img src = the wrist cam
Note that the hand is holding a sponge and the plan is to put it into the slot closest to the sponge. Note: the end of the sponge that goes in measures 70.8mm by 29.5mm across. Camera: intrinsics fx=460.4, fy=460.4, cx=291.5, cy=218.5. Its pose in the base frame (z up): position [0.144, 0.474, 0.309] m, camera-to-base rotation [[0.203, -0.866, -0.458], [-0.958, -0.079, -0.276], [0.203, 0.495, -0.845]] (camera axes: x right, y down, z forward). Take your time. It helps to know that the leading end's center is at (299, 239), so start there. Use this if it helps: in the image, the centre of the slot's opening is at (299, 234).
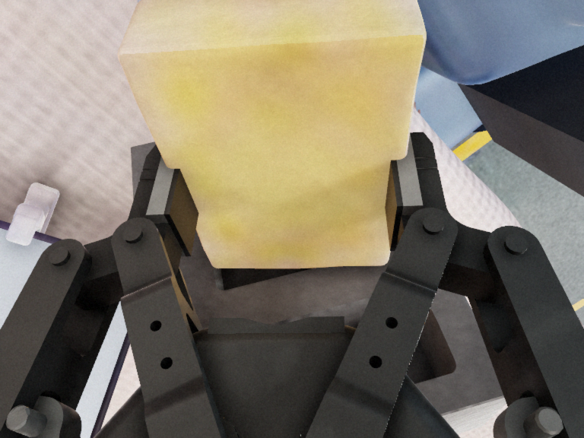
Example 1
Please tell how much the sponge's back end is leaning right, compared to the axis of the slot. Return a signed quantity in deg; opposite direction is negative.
-1
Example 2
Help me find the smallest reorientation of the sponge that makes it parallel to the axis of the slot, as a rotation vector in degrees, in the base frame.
[0, 1, -1]
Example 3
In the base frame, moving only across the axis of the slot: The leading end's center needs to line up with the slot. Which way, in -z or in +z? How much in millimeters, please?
-z, 2.7 mm
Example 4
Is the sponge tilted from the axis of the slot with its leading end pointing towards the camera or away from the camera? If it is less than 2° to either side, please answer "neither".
neither
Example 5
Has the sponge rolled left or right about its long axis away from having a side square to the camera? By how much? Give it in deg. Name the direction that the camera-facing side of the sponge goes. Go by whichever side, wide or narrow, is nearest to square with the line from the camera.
left, 7°
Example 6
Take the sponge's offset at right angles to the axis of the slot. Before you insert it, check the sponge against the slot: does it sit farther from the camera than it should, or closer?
Closer
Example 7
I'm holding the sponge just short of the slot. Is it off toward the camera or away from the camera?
It's off toward the camera.
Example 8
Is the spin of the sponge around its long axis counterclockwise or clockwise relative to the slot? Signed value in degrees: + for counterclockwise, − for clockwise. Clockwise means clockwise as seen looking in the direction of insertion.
-16
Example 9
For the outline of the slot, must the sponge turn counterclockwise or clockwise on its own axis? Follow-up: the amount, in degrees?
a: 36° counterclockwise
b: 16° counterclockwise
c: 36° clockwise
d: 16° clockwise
b
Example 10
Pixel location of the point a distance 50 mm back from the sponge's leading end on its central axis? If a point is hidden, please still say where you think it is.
(288, 155)
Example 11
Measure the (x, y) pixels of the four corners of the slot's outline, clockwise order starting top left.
(205, 224), (371, 184), (400, 245), (217, 292)
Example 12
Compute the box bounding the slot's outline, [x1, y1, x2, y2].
[205, 184, 400, 292]
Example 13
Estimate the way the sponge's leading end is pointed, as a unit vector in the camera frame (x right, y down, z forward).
[0.09, 0.58, 0.81]
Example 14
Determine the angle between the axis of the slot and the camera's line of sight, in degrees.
35°
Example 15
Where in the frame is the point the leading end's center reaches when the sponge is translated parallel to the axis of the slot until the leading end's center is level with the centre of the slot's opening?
(299, 240)
